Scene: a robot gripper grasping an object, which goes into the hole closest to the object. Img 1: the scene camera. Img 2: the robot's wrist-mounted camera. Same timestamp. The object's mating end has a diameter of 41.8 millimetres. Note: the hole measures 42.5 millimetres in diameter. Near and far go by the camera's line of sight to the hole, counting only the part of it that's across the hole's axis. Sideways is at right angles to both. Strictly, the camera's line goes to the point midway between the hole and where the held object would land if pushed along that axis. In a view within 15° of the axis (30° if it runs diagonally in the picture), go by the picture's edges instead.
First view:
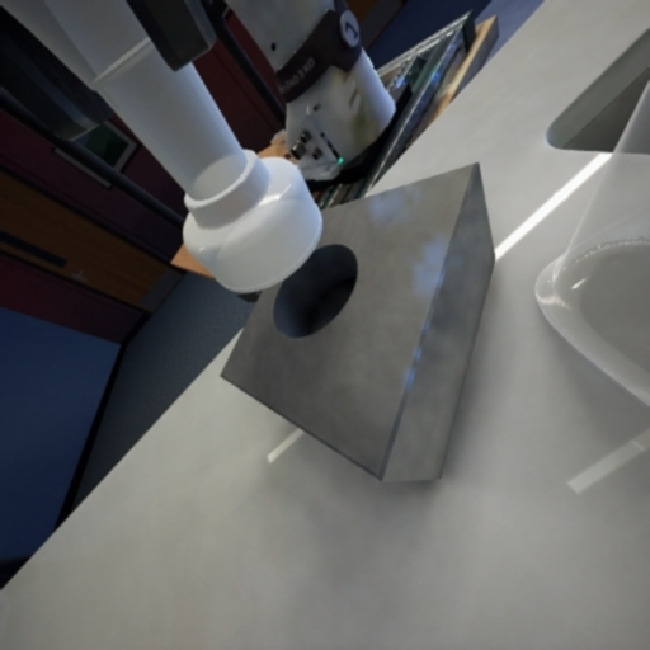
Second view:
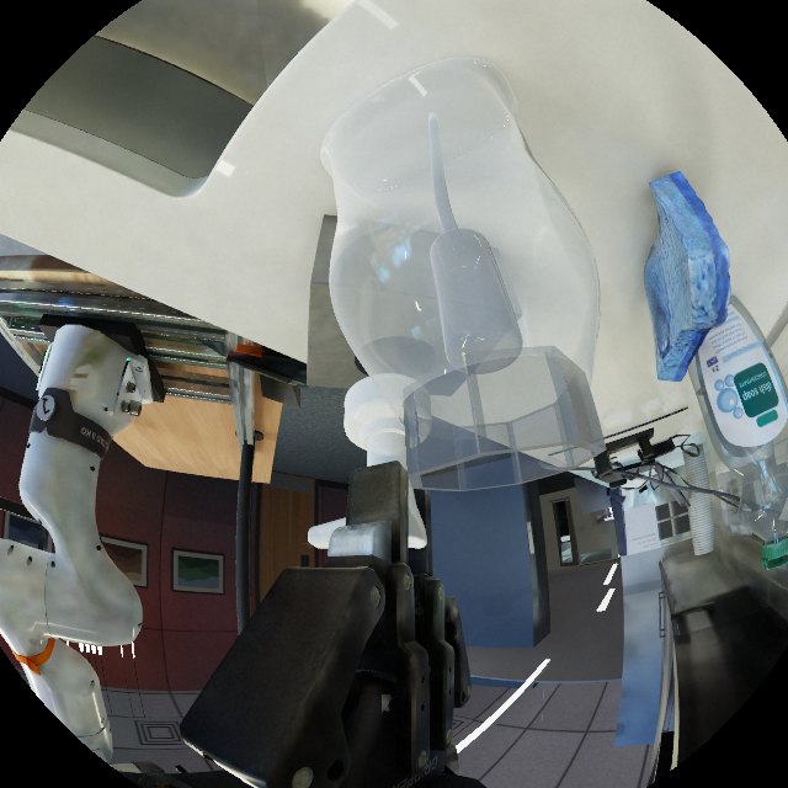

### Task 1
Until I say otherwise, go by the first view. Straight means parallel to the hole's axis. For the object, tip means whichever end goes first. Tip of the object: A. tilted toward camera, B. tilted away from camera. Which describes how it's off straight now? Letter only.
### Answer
B
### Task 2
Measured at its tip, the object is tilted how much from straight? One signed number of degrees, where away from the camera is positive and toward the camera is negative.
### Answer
+13°
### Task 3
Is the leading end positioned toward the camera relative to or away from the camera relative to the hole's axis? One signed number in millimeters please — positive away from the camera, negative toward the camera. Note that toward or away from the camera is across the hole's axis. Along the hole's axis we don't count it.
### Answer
5.1
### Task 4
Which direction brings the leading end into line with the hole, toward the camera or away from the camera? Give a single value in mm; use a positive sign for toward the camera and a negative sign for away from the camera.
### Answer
5.1
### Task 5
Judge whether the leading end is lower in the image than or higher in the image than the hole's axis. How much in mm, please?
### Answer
Higher, 2.3 mm
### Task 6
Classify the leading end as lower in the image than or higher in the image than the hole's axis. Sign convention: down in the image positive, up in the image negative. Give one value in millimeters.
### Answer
-2.3
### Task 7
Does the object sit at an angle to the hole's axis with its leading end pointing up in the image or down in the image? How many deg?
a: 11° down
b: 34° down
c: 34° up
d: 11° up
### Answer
a
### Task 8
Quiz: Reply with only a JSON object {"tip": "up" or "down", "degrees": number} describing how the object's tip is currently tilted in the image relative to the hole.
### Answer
{"tip": "down", "degrees": 11}
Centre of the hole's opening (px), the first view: (310, 288)
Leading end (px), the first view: (266, 242)
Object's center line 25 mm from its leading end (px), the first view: (213, 171)
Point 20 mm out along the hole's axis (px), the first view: (273, 257)
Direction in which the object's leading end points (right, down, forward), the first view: [0.34, 0.45, 0.83]
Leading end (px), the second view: (387, 404)
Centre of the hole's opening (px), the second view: (395, 360)
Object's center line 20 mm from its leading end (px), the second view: (388, 438)
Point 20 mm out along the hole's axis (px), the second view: (397, 395)
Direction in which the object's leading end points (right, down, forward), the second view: [-0.03, -0.73, 0.68]
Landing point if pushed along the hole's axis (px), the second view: (386, 363)
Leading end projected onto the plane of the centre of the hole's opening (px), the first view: (309, 279)
